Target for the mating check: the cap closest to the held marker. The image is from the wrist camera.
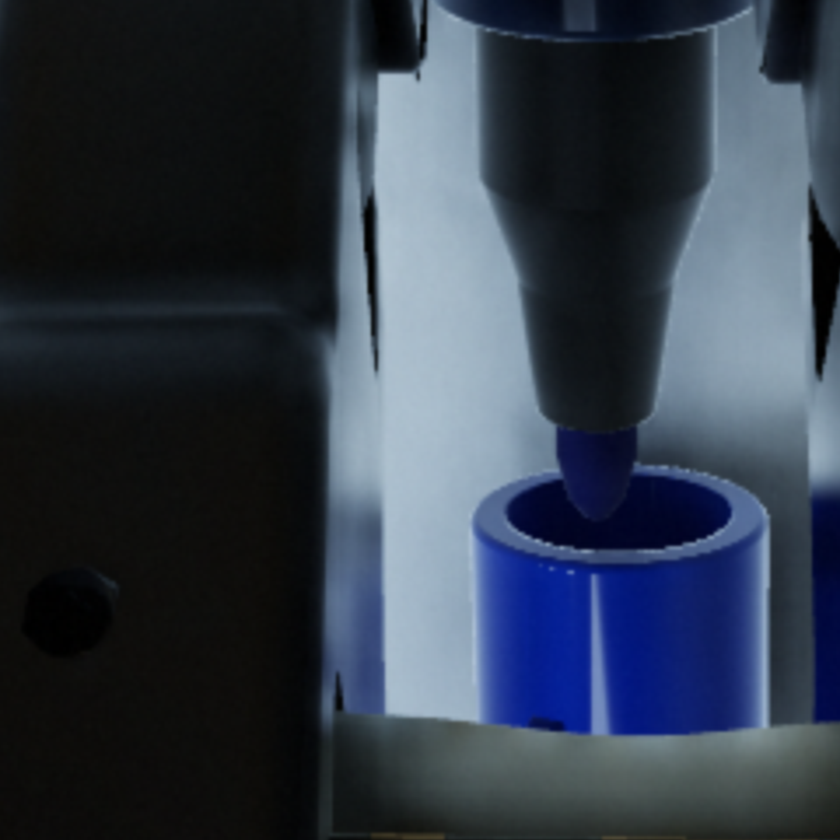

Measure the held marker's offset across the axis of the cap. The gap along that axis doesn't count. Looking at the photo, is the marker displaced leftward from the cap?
Yes

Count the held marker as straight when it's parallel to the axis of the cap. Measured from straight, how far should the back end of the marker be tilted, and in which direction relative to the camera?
10°, away from the camera

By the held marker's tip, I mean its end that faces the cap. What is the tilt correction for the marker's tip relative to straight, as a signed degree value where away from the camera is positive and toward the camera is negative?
-10°

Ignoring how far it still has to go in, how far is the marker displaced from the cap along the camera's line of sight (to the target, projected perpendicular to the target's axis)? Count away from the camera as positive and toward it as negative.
-7.7 mm

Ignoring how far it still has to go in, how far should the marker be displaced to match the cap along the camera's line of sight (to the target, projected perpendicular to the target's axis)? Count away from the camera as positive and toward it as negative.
+7.7 mm
